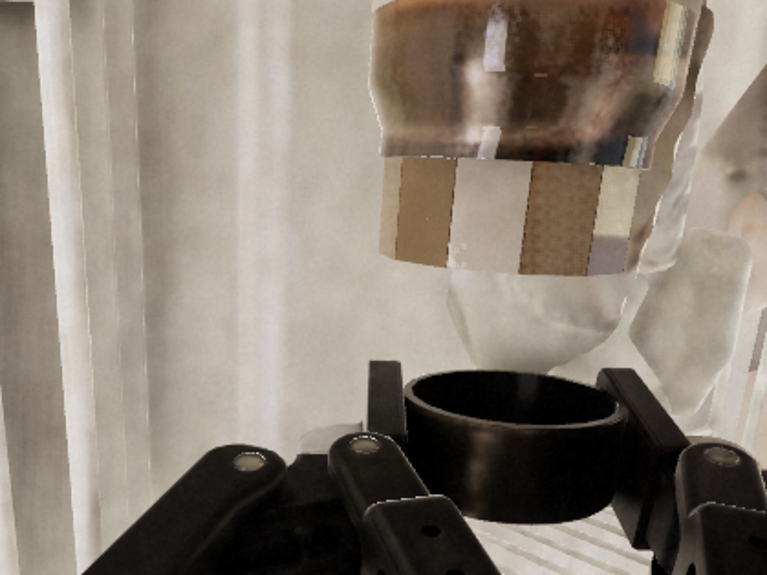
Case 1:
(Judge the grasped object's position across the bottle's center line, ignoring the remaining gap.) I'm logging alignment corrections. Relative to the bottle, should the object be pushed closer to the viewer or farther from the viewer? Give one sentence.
It should be pushed closer to the viewer.
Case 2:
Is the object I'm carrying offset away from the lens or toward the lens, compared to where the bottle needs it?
It's offset away from the lens.
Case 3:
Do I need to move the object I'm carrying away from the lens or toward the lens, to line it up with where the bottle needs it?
I need to move it toward the lens.
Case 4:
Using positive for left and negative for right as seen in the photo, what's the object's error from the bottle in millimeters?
-5.2 mm
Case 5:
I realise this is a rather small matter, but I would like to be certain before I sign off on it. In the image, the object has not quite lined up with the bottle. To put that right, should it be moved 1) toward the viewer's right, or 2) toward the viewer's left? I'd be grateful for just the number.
2
